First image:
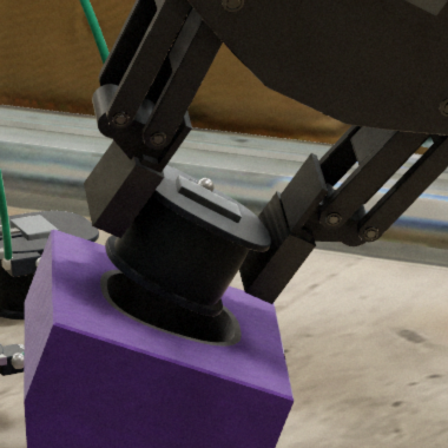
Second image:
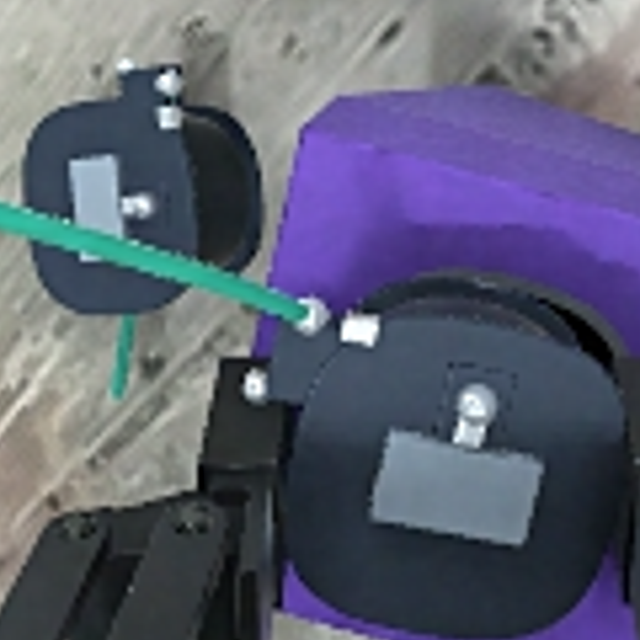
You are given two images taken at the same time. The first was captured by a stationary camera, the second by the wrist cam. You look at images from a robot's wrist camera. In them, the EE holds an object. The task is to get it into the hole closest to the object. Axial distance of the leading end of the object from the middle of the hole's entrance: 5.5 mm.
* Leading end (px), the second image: (450, 406)
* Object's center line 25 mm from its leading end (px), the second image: (457, 498)
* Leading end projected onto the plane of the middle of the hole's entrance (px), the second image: (457, 388)
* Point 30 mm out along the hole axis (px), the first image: (214, 195)
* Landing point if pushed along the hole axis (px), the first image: (154, 298)
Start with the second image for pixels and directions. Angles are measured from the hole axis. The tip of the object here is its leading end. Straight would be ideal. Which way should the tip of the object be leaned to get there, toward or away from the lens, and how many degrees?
Toward the lens, 4°
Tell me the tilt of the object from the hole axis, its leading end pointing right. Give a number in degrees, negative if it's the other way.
-9
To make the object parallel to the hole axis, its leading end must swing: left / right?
Right
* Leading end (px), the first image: (162, 278)
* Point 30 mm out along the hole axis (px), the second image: (450, 527)
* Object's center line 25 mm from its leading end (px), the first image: (213, 189)
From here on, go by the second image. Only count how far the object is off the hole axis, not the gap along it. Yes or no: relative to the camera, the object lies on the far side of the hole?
No
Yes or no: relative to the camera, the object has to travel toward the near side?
No
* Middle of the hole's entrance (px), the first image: (170, 307)
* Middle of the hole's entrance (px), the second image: (486, 413)
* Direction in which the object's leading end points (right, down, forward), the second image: [-0.08, -0.19, 0.98]
